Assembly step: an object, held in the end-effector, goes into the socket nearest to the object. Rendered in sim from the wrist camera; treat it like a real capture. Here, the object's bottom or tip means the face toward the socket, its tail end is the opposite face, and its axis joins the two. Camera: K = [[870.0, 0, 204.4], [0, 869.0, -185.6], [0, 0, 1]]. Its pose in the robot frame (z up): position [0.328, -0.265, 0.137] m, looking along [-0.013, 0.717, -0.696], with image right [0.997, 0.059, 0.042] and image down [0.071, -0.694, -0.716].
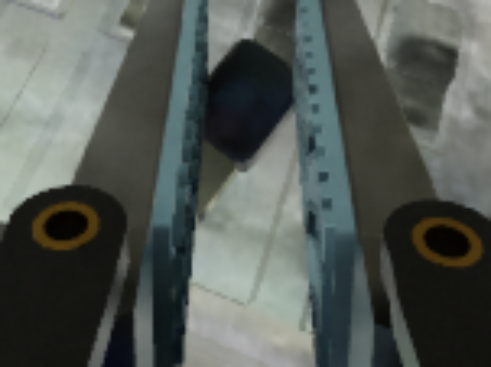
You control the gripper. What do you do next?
Tilt the object's tail end 4 degrees right and 7 degrees to the far side, pivoting on its bottom. Twist it 19 degrees counterclockwise, as seen from its tail end. Move the object 2.2 mm right and 3.6 mm to the near side. Then guide it straight in.

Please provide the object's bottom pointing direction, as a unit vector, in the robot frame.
[0.07, 0.12, -0.99]

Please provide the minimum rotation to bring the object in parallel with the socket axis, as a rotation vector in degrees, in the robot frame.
[-7, 4, 0]

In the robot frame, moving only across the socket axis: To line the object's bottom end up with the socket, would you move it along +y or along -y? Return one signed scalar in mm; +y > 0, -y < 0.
-3.8
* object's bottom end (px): (226, 133)
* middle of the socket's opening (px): (231, 190)
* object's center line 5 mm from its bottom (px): (225, 123)
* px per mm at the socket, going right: 5.5
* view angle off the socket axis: 23 degrees
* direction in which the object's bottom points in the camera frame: [0.04, 0.64, 0.77]
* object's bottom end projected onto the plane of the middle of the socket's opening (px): (222, 168)
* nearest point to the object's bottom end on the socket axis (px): (236, 155)
